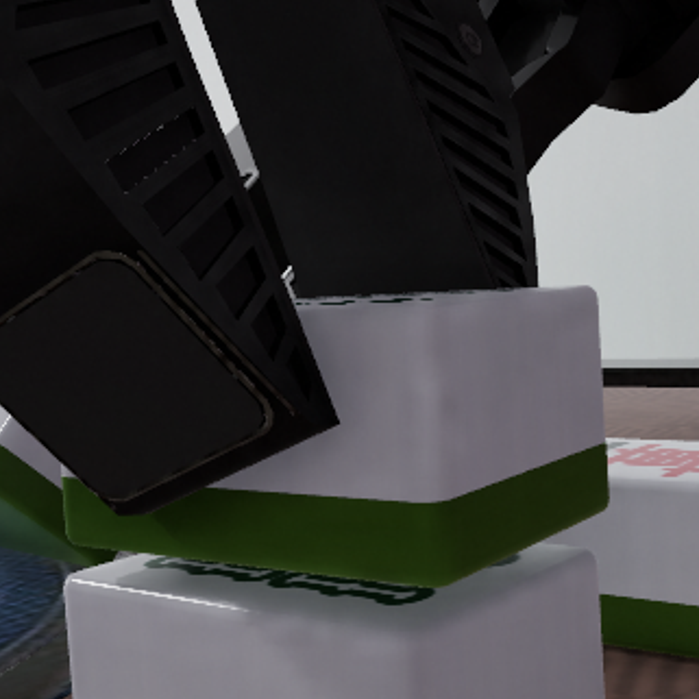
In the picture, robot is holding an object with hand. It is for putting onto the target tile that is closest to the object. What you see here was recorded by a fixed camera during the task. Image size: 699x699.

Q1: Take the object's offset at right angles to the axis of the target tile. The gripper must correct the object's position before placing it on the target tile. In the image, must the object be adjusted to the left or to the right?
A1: To the left
